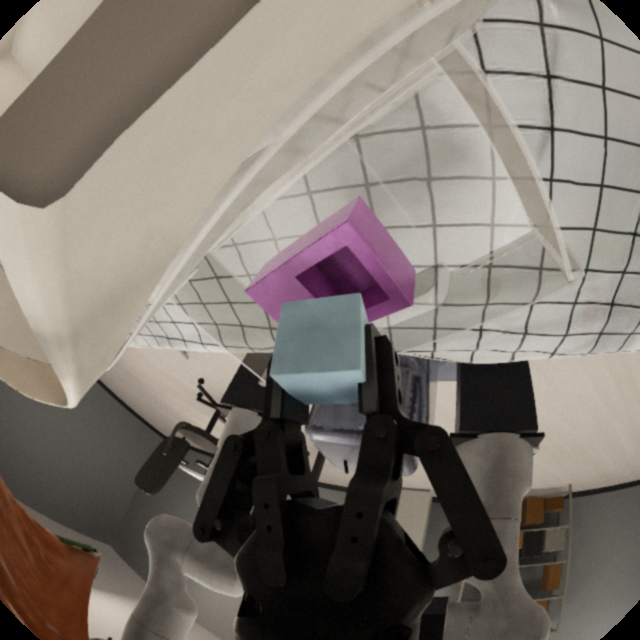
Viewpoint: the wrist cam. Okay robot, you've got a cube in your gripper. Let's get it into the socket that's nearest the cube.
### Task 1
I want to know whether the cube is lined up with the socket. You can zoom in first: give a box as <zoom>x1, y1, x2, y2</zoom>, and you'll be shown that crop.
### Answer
<zoom>250, 230, 500, 480</zoom>
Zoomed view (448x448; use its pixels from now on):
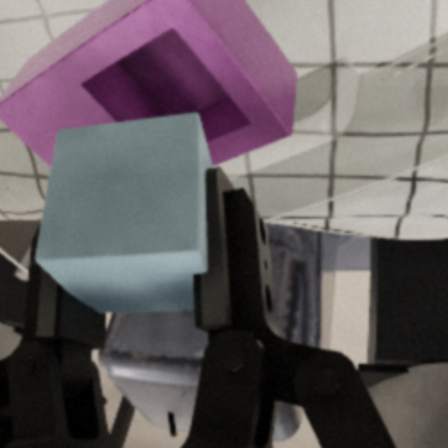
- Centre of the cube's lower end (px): (143, 161)
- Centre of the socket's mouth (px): (164, 102)
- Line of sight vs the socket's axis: 41°
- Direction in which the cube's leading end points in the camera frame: [0.07, -0.82, 0.57]
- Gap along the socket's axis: 23.0 mm
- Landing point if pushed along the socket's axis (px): (164, 107)

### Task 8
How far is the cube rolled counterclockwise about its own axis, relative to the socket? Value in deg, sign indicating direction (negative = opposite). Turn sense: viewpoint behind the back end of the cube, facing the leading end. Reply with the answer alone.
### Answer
-28

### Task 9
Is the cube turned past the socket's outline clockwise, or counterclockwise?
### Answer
clockwise

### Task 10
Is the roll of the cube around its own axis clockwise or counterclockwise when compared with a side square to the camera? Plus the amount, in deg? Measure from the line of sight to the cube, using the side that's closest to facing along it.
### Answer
17° counterclockwise

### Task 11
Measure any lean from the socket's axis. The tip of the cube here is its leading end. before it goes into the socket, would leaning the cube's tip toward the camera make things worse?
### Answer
yes

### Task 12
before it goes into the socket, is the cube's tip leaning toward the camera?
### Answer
yes

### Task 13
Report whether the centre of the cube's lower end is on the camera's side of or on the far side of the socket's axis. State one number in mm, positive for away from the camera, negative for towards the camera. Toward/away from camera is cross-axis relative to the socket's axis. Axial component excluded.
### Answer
1.6
